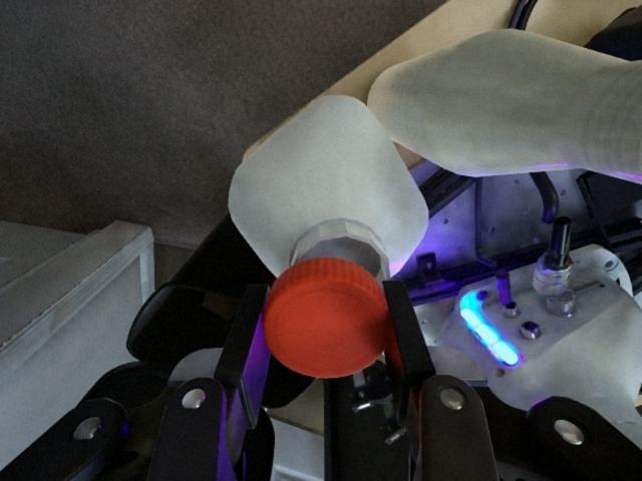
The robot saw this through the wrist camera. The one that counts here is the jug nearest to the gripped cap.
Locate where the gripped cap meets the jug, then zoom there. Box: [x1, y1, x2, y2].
[210, 160, 410, 360]
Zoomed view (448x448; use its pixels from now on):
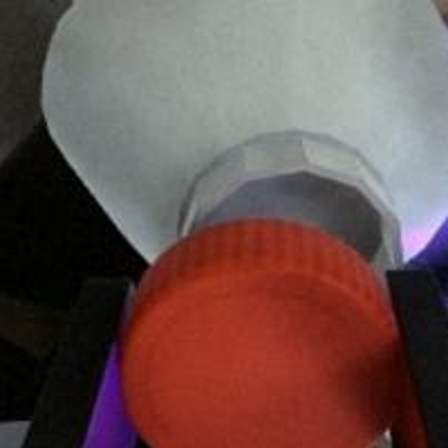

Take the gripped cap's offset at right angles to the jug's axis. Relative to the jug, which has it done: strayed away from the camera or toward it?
away

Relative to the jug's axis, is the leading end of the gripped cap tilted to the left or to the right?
right
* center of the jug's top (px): (293, 266)
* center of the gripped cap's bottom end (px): (260, 329)
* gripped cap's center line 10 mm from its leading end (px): (259, 373)
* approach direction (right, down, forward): [-0.02, -0.43, 0.90]
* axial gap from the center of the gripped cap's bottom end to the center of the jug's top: 3.3 mm
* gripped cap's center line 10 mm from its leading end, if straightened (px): (263, 374)
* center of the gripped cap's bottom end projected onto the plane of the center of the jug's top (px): (259, 315)
